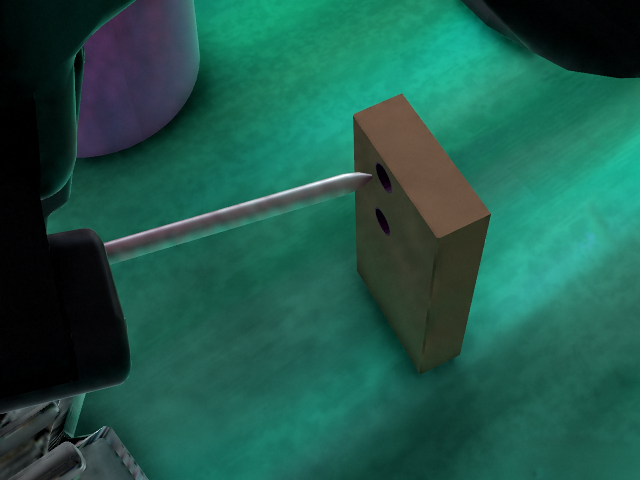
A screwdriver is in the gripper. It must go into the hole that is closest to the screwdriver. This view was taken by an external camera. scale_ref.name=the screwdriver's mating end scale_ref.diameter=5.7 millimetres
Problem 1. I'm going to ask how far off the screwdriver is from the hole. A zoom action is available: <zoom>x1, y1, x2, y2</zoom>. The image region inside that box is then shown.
<zoom>280, 80, 430, 230</zoom>
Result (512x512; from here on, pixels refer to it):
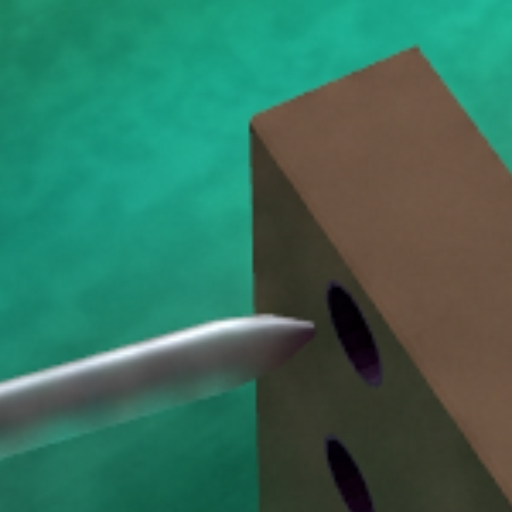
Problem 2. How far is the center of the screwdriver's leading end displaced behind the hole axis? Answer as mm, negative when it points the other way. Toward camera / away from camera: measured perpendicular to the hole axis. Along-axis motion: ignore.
+1.0
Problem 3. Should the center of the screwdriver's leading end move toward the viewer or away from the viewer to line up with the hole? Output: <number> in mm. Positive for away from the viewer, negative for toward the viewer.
-1.0
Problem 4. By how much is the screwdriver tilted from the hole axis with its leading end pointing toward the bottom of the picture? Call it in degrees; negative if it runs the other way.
+8
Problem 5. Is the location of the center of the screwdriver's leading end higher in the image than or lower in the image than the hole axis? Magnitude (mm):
Higher, 1.7 mm
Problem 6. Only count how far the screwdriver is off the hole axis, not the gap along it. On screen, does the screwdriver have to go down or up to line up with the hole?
Down
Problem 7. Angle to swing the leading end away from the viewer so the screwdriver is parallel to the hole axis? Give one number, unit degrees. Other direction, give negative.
-4
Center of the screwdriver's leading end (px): [312, 329]
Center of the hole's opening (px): [353, 334]
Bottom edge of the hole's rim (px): [375, 382]
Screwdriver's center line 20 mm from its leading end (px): [84, 394]
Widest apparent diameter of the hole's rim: 107 px
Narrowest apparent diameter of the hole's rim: 31 px
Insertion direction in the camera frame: [0.89, -0.41, 0.20]
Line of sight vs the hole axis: 73°
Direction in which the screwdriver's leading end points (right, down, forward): [0.92, -0.28, 0.27]
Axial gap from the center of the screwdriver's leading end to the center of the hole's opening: 2.7 mm
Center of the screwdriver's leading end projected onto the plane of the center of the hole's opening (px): [342, 315]
